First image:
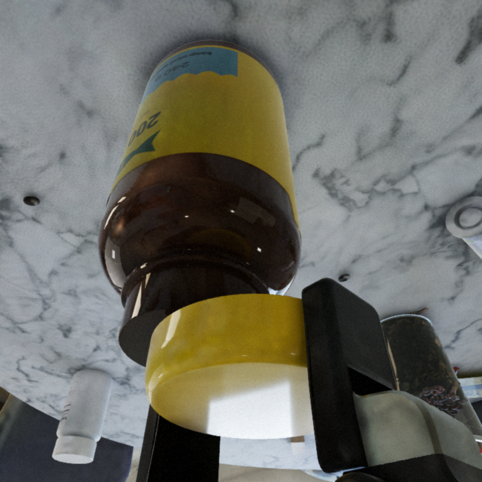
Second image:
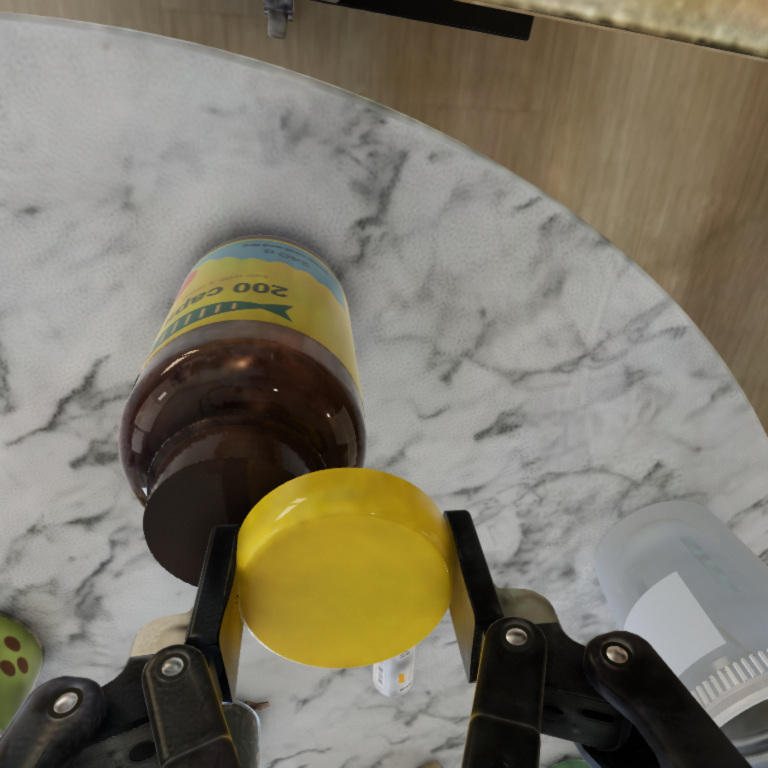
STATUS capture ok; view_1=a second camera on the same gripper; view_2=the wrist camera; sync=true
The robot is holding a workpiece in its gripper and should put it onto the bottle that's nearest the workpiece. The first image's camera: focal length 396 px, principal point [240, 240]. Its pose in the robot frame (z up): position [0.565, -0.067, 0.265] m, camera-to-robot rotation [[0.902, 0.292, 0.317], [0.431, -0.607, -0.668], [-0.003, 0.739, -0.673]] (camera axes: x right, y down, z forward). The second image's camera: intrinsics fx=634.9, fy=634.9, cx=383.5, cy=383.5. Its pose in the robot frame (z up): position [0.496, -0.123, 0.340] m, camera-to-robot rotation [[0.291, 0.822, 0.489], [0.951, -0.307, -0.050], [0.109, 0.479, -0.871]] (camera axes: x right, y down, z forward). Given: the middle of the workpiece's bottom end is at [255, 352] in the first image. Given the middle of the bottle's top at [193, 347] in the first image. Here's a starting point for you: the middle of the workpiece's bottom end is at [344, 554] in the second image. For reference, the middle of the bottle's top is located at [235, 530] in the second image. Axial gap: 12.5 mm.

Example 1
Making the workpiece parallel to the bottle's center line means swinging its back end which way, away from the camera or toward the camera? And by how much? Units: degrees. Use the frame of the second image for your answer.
0°

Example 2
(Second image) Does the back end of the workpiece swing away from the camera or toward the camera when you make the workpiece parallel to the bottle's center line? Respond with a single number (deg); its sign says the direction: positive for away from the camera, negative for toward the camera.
0
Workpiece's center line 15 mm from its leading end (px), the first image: [255, 408]
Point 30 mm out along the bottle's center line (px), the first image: [184, 444]
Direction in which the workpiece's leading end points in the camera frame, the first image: [0.02, -0.74, 0.67]
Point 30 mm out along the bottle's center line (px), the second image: [222, 616]
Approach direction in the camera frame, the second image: [-0.11, -0.48, 0.87]
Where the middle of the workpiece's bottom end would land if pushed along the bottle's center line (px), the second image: [341, 522]
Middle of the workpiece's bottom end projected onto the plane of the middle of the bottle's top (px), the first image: [254, 312]

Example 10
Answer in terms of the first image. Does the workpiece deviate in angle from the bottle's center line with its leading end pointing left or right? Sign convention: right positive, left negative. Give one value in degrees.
1
